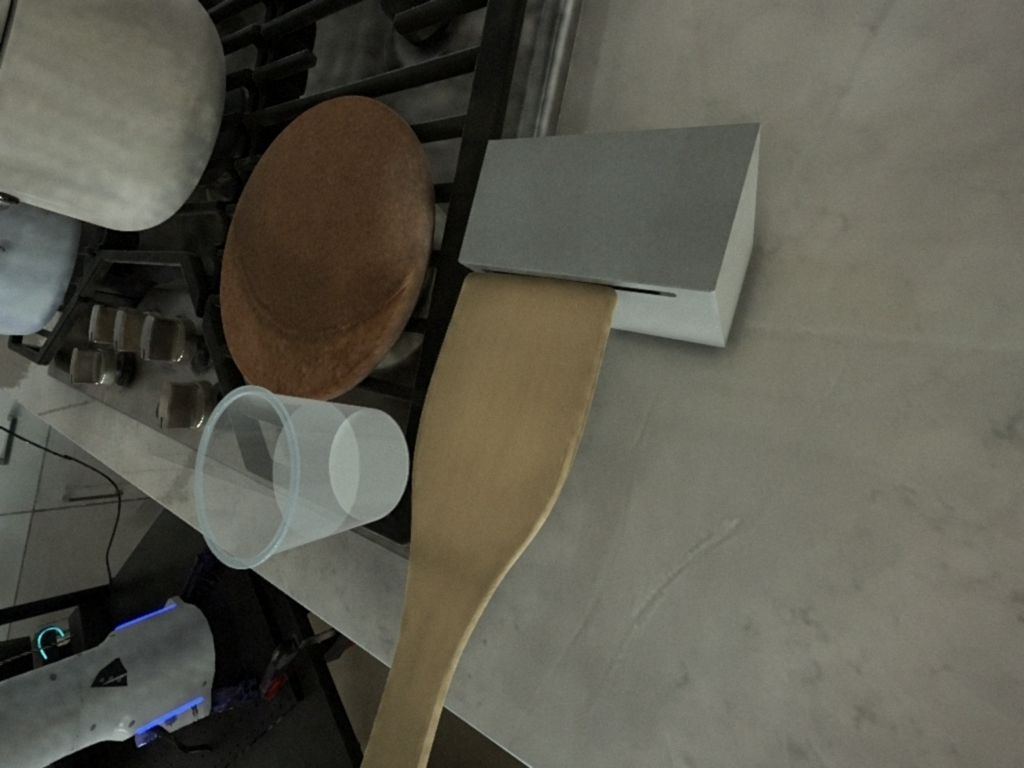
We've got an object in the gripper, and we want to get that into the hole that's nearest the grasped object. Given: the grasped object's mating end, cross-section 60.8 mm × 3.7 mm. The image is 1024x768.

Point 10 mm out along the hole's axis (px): (560, 310)
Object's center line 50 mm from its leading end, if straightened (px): (500, 417)
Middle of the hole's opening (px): (568, 281)
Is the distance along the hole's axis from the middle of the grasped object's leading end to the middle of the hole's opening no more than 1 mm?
Yes
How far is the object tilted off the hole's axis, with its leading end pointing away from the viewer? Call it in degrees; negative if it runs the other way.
4.3
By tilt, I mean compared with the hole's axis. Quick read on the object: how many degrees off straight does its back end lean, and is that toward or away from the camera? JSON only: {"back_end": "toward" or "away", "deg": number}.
{"back_end": "toward", "deg": 4.3}
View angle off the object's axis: 72.8 deg
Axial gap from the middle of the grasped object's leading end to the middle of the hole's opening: 1 mm
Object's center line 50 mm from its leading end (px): (496, 417)
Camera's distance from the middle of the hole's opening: 14.5 cm
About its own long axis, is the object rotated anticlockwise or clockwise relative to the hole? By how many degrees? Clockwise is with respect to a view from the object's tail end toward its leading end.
Anticlockwise, 0.6 deg
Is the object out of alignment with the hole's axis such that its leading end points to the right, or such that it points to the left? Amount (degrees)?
Right, 1.2 deg
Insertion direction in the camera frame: [0.25, -0.97, -0.03]
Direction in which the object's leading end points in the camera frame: [0.28, -0.96, 0.04]
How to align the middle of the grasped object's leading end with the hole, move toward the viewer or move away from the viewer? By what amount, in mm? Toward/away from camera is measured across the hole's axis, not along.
Toward, 2 mm
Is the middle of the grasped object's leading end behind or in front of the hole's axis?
Behind
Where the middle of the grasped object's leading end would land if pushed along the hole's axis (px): (537, 275)
